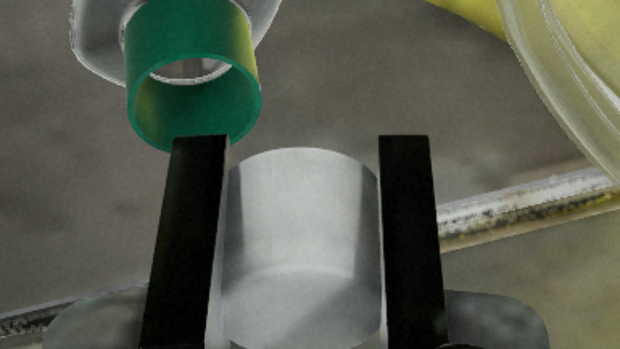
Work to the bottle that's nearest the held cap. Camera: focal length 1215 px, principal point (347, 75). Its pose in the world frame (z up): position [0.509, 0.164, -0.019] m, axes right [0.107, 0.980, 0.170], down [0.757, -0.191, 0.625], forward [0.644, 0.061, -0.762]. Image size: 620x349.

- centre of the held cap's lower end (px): (299, 197)
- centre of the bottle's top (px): (195, 106)
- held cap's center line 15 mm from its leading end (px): (300, 291)
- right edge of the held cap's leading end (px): (382, 193)
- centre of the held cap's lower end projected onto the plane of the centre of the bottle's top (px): (279, 97)
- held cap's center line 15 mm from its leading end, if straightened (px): (315, 279)
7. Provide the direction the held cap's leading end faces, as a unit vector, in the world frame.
[-0.15, 0.15, -0.98]
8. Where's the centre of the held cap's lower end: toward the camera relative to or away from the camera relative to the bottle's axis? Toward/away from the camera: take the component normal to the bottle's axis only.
away
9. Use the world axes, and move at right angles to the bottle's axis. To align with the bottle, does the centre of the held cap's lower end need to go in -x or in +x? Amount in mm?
-x, 1.5 mm
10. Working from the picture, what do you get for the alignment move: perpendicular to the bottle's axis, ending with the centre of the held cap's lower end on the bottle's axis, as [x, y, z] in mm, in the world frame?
[-1.5, -12.7, 0.0]
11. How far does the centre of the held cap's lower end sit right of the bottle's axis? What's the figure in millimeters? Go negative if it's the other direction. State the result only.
12.7
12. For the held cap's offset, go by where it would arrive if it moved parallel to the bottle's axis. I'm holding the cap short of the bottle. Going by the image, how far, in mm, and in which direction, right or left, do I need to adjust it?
12.7 mm, left
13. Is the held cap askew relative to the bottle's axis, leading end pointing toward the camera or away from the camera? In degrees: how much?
toward, 9°
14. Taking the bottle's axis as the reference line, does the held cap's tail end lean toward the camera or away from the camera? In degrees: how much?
away, 9°
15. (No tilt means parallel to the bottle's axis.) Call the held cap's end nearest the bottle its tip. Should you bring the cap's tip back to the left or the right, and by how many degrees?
The left, 8°
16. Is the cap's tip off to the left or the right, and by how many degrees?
The right, 8°
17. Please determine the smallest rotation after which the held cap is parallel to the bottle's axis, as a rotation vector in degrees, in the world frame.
[-9, -8, 0]
